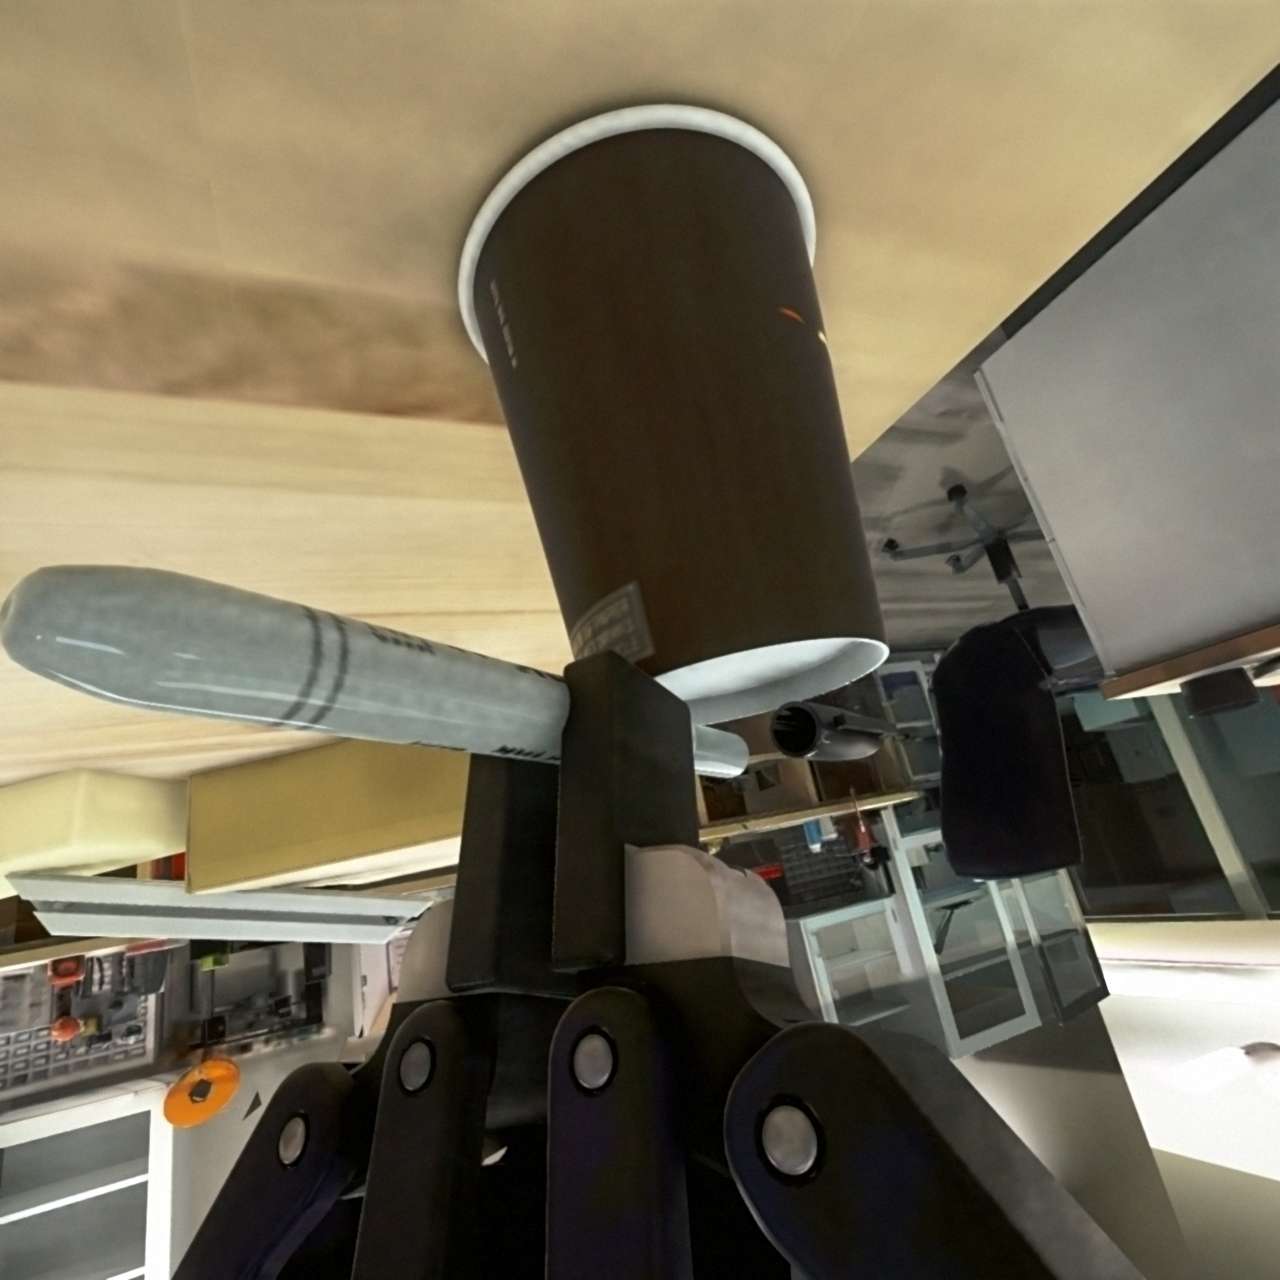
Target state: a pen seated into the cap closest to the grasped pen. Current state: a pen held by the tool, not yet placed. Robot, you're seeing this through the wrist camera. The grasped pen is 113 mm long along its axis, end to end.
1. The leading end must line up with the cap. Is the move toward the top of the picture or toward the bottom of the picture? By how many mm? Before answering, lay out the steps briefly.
Leading end at (728,755), cap at (794,729)
Gap along the axis ≈ 20.7 mm
Pushed straight in, it lands at (775,757)
Its miss has a component of 29.8 px toward the bottom of the picture
Scale that way ≈ 4.49 px/mm
Offset = 29.8 / 4.49 = 6.6 mm
Answer: 6.6 mm up
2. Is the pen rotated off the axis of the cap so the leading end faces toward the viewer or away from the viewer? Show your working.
If it were straight, the pen would be seen about 31° from end-on
It's seen about 25° from end-on
Its tail end leans 31 - 25 = 6° toward the viewer, so its leading end points away from the viewer
Answer: away
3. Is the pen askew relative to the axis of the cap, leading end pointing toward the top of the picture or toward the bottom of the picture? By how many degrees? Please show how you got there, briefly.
Leading end at (728,755)
50 mm back along its center line: (582,726)
If it were straight, that would be at (552,746)
The difference has a component of 23.3 px toward the top of the picture
At about 7.03 px/mm, that's 23.3 / 7.03 = 3.3 mm
Its tail end leans asin(3.3 / 50) = 4° that way, so its leading end points toward the bottom of the picture
Answer: 4 degrees down
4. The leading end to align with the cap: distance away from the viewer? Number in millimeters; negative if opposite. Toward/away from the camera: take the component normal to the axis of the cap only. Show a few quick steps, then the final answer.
Leading end at (728,755), cap at (794,729)
Gap along the axis ≈ 20.7 mm
Pushed straight in, it lands at (775,757)
Its miss has a component of 17.6 px away from the viewer
Scale that way ≈ 4.1 px/mm
Offset = 17.6 / 4.1 = 4.3 mm
Answer: -4.3
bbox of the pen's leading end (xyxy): [708, 733, 749, 777]
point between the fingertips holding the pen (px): (587,707)
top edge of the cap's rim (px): (795,706)
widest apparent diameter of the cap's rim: 47 px
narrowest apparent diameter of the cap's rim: 42 px
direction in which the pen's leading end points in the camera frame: [0.52, 0.22, 0.82]
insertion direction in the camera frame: [0.61, 0.16, 0.77]
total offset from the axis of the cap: 7.9 mm
